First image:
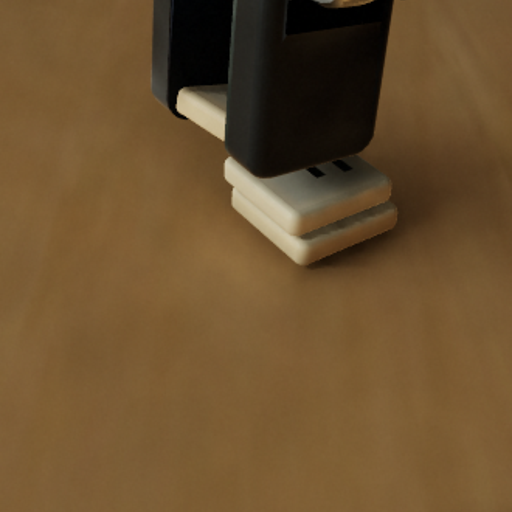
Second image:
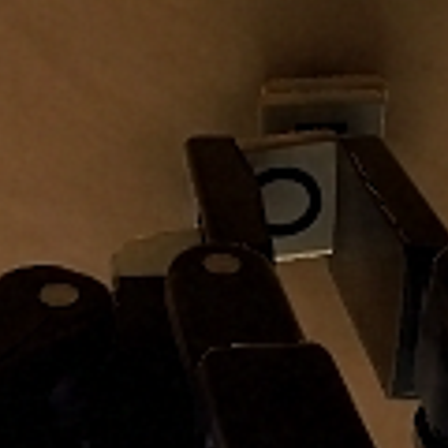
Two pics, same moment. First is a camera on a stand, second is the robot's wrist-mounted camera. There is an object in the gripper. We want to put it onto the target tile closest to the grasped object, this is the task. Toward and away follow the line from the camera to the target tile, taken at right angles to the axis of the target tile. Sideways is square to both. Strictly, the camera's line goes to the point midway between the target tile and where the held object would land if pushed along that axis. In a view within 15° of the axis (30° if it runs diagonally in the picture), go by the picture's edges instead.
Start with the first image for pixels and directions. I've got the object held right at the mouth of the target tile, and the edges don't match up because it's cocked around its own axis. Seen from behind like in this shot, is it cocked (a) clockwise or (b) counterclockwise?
b
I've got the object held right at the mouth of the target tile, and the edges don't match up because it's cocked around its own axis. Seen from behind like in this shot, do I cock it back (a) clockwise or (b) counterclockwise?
a
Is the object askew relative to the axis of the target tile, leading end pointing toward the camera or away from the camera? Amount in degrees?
toward, 7 degrees
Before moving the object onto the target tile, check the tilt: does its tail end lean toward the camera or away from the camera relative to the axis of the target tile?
away
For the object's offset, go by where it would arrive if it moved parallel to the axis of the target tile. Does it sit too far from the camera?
Yes.
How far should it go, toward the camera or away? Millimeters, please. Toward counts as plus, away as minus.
+3.8 mm
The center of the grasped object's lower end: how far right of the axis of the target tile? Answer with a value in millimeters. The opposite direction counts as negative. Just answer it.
-7.5
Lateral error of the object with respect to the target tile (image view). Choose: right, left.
Left
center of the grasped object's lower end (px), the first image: [261, 127]
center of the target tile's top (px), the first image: [309, 167]
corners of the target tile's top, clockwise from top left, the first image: [220, 156], [321, 124], [397, 179], [294, 218]
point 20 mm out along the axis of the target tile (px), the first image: [318, 47]
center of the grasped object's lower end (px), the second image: [276, 193]
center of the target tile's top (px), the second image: [320, 156]
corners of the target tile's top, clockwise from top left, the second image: [261, 102], [387, 96], [377, 207], [256, 212]
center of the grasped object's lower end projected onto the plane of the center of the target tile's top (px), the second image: [270, 179]
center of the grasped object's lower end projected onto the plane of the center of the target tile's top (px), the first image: [259, 151]
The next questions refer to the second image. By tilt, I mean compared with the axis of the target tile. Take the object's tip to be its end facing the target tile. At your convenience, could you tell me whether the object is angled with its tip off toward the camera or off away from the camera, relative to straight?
Away
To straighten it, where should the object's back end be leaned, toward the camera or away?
It should be leaned away from the camera.
